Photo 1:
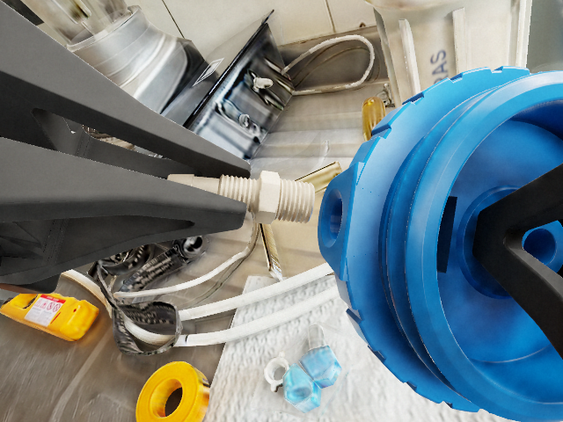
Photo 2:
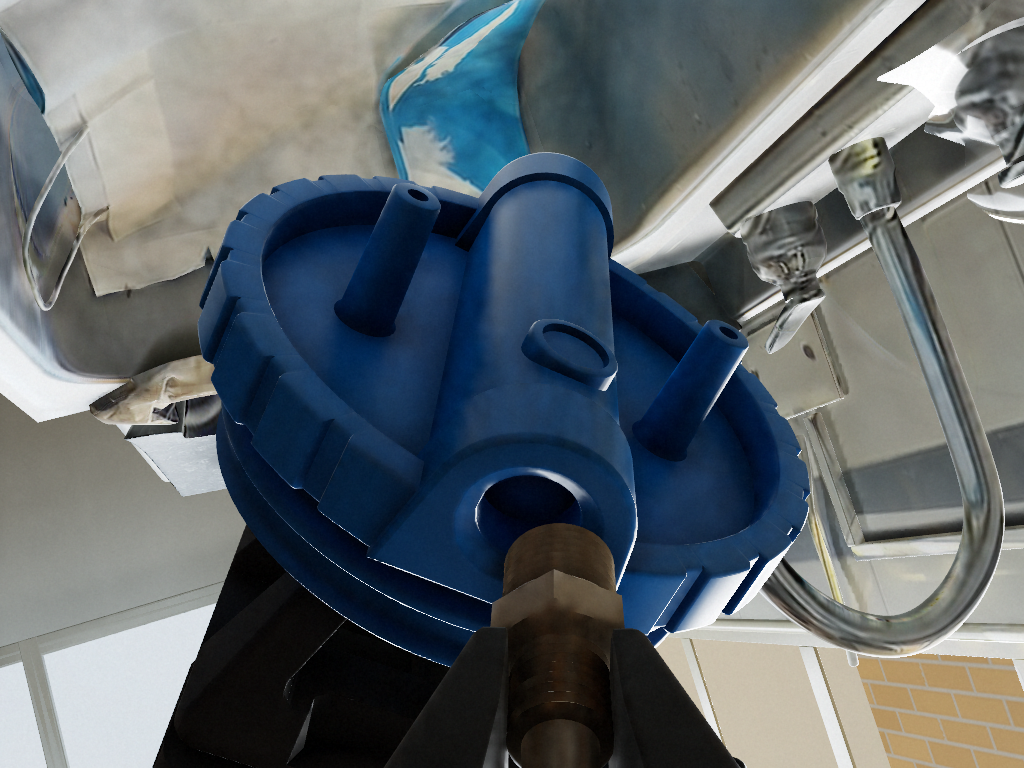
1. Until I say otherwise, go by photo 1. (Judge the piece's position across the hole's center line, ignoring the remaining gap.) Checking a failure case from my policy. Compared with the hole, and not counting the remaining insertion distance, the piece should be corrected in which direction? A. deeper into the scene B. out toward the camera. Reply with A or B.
B
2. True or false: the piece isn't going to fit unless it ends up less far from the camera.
True
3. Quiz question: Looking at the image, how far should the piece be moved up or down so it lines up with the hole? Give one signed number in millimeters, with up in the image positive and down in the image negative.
-3.7 mm
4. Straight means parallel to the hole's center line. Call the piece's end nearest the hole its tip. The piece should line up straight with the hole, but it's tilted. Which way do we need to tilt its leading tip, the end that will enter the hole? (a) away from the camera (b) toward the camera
a
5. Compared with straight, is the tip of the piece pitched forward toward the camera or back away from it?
The tip is pitched forward toward the camera.
